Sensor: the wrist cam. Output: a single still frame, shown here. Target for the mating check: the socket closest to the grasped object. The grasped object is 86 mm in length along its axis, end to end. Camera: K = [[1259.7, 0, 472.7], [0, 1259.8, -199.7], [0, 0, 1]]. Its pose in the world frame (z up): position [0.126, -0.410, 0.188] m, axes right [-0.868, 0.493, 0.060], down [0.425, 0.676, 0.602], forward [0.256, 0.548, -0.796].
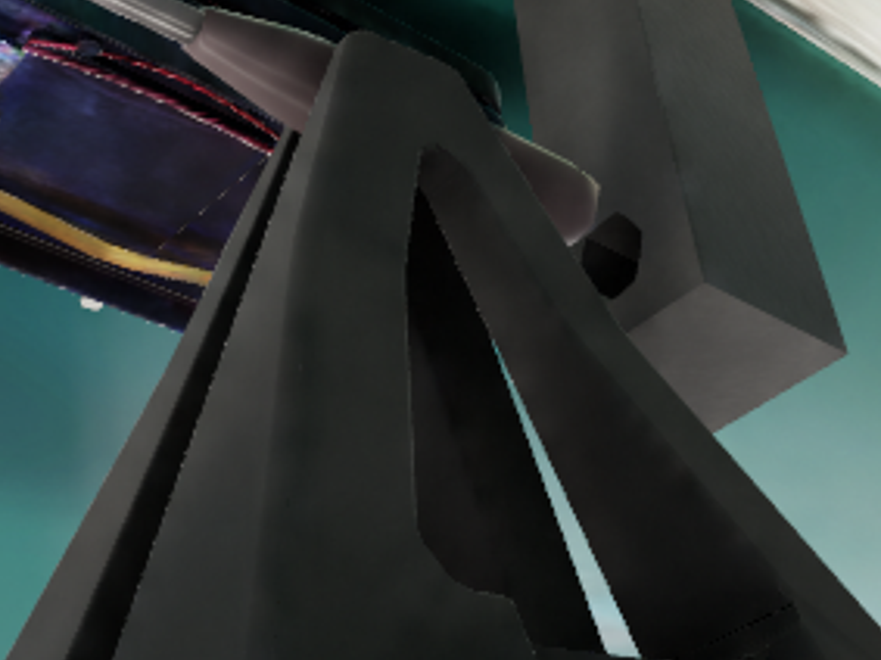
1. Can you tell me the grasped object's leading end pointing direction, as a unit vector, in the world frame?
[-0.35, 0.94, 0.00]

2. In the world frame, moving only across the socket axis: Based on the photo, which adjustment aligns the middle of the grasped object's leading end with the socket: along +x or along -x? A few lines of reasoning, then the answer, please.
Move toward the bottom of the picture ≈ 3.3 mm, along [0.67, 0.23, 0.70]
Move to the far side ≈ 6.4 mm, along [0.66, 0.23, -0.71]
x: 3.3 × 0.67 + 6.4 × 0.66 = 6.4 mm
Answer: +x

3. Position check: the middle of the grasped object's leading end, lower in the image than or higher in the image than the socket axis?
higher

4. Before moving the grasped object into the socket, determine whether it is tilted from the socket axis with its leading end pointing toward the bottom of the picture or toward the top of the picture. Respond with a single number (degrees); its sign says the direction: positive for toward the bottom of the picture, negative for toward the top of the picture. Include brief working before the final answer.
Leading end at (578, 212)
50 mm back along its center line: (220, 40)
If it were straight, that would be at (225, 35)
The difference has a component of 6.4 px toward the bottom of the picture
At about 10.19 px/mm, that's 6.4 / 10.19 = 0.6 mm
Its tail end leans asin(0.6 / 50) = 1° that way, so its leading end points toward the top of the picture
Answer: -1

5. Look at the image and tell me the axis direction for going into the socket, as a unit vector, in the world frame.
[-0.33, 0.94, 0.00]

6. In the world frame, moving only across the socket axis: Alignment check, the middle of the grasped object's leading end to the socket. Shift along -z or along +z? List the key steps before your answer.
Move toward the bottom of the picture ≈ 3.3 mm, along [0.67, 0.23, 0.70]
Move to the far side ≈ 6.4 mm, along [0.66, 0.23, -0.71]
z: 3.3 × 0.7 + 6.4 × -0.71 = -2.2 mm
Answer: -z

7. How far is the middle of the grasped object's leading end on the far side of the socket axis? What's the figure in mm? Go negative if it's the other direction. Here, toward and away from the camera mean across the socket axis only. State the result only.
-6.4

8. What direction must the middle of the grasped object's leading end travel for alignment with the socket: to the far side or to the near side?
far side
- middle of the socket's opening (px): (609, 258)
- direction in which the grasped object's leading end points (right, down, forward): [0.76, 0.49, 0.43]
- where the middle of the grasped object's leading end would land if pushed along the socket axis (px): (651, 248)
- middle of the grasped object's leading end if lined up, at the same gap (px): (537, 223)
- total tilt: 1 deg
